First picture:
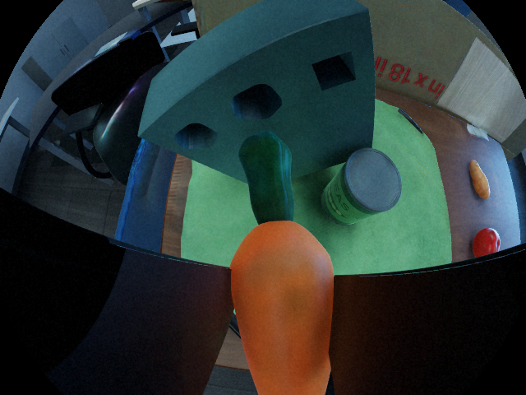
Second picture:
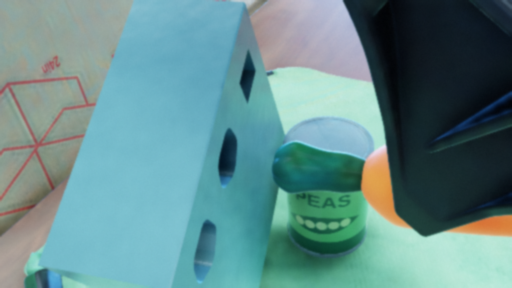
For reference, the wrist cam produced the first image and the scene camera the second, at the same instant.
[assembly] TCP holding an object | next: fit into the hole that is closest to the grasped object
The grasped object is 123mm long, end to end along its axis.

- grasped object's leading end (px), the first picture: (261, 138)
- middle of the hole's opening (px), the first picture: (256, 104)
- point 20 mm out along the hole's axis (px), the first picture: (265, 145)
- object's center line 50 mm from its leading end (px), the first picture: (284, 292)
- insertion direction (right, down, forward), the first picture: [-0.16, -0.95, 0.28]
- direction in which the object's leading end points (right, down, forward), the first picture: [-0.13, -0.94, 0.32]
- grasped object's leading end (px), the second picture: (274, 165)
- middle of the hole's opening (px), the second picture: (228, 157)
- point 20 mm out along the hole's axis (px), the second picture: (284, 164)
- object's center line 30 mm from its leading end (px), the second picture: (364, 174)
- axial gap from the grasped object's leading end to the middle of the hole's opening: 17 mm
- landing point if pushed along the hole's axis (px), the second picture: (227, 159)
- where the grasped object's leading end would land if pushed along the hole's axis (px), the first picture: (255, 104)
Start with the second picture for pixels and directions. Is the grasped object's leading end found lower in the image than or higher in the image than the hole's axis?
lower
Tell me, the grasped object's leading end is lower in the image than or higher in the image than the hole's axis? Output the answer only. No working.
lower
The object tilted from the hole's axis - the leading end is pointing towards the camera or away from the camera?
away
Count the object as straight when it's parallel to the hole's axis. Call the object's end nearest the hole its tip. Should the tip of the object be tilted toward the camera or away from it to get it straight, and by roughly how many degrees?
Toward the camera, 3°
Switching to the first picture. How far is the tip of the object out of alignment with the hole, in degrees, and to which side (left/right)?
2 degrees, right
